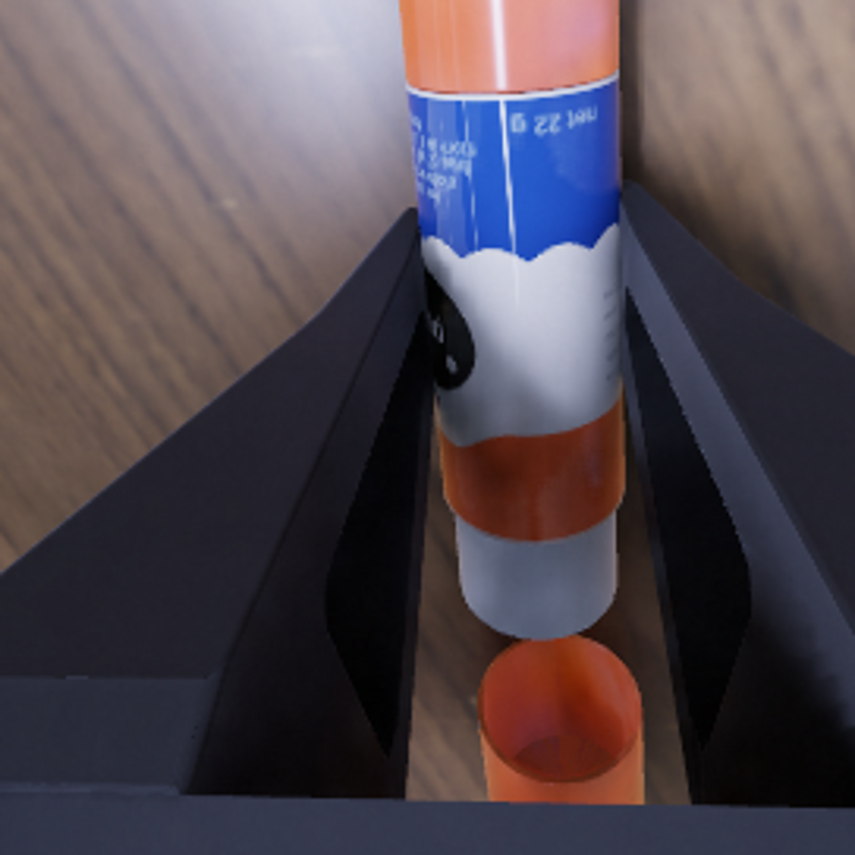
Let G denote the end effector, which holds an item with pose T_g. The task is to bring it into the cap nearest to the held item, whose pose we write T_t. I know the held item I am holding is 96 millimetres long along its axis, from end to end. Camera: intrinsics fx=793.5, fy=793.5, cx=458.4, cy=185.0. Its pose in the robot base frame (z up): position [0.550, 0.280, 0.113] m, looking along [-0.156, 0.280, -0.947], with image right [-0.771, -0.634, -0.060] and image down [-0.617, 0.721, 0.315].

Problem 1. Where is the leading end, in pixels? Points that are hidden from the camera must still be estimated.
(537, 575)
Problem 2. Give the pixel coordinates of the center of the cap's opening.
(558, 700)
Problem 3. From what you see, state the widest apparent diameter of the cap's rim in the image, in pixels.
154 px
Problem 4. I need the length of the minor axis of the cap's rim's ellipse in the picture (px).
140 px
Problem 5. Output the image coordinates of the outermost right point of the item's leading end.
(616, 572)
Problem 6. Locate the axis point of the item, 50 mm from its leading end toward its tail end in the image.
(522, 282)
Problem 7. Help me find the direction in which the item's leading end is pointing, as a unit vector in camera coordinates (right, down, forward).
[0.07, 0.95, 0.30]
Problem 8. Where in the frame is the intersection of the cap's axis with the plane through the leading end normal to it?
(548, 573)
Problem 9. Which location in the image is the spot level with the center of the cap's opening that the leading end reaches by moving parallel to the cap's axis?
(548, 702)
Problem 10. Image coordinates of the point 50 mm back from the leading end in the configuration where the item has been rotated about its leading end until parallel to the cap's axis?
(514, 284)
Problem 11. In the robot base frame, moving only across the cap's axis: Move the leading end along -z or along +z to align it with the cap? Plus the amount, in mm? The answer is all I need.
-z, 0.3 mm
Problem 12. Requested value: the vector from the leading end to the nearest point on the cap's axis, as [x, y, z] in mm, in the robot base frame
[-1.2, -1.2, -0.3]
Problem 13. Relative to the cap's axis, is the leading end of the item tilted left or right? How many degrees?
Left, 1°
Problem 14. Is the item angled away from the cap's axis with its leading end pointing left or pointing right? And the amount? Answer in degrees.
Left, 1°
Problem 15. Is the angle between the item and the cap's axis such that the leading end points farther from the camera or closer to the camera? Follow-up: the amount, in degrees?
Closer, 1°
